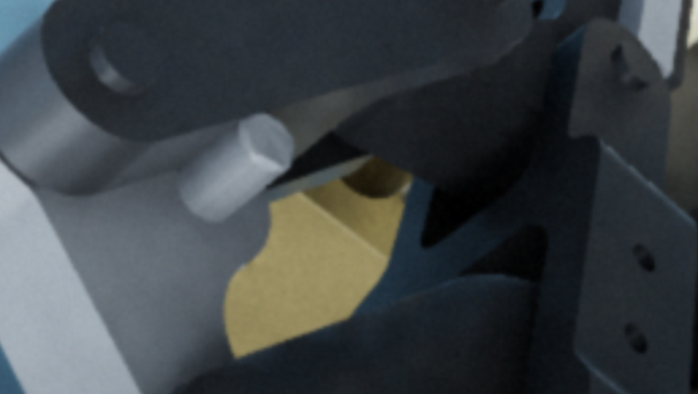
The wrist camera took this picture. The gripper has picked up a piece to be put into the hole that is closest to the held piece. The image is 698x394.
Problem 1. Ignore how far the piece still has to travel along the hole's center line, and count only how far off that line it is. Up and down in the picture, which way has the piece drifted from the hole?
Down
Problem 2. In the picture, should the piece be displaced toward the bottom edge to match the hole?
No
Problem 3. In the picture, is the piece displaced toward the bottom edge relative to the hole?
Yes
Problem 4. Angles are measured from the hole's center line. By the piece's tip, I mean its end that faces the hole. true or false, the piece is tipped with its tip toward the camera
true
